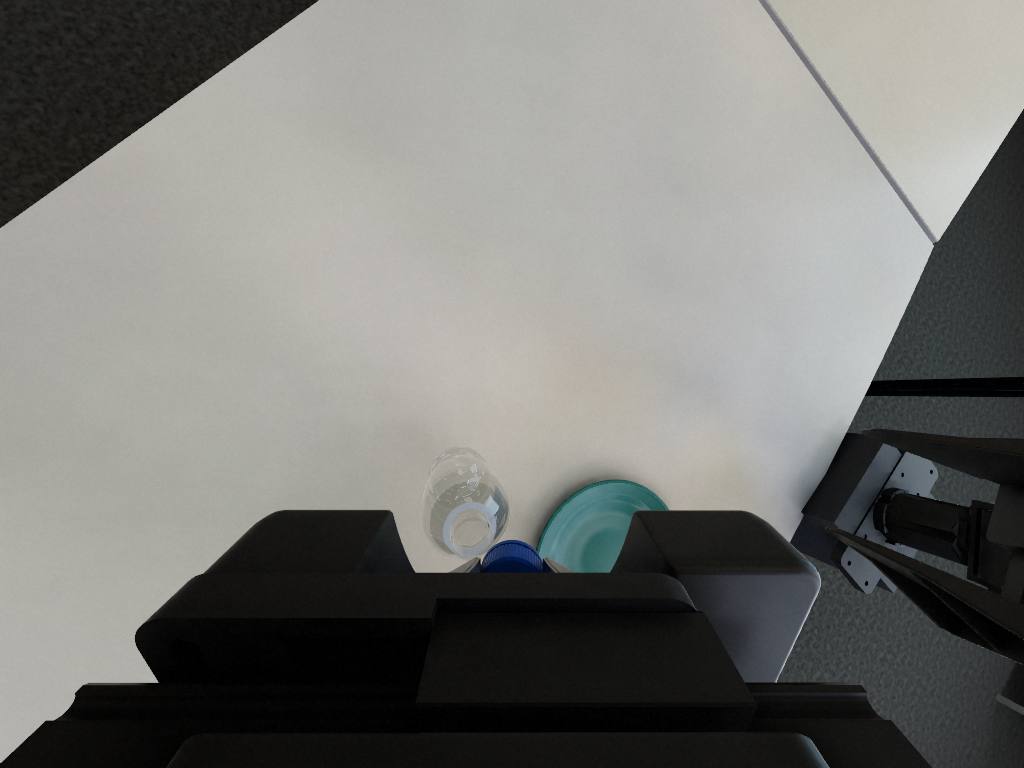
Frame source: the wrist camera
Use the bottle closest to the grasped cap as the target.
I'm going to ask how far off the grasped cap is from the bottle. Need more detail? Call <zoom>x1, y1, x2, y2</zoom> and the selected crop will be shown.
<zoom>440, 480, 600, 640</zoom>
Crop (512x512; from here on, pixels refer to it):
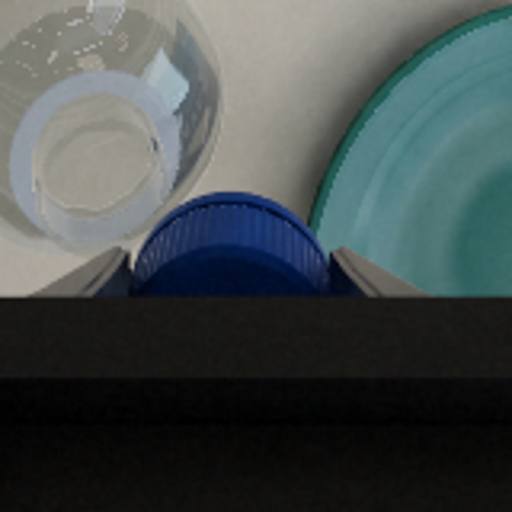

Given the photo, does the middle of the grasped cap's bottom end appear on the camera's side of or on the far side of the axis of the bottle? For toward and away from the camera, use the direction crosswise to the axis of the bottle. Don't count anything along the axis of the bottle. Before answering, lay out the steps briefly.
Leading end at (231, 292), bottle at (103, 188)
Gap along the axis ≈ 30.4 mm
Pushed straight on, it lands at (192, 194)
Its miss has a component of 40.4 px away from the camera
Scale that way ≈ 5.54 px/mm
Offset = 40.4 / 5.54 = 7.3 mm
Answer: far side

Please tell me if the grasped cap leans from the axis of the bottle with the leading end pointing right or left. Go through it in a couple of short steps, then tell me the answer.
Leading end at (231, 292)
10 mm back along its center line: (229, 336)
If it were straight, that would be at (248, 334)
The difference has a component of 18.7 px left
At about 7.44 px/mm, that's 18.7 / 7.44 = 2.5 mm
Its rear end leans asin(2.5 / 10) = 14° that way, so its leading end points right
Answer: right
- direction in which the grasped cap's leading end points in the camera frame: [0.03, 0.01, 1.00]
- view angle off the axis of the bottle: 26 degrees
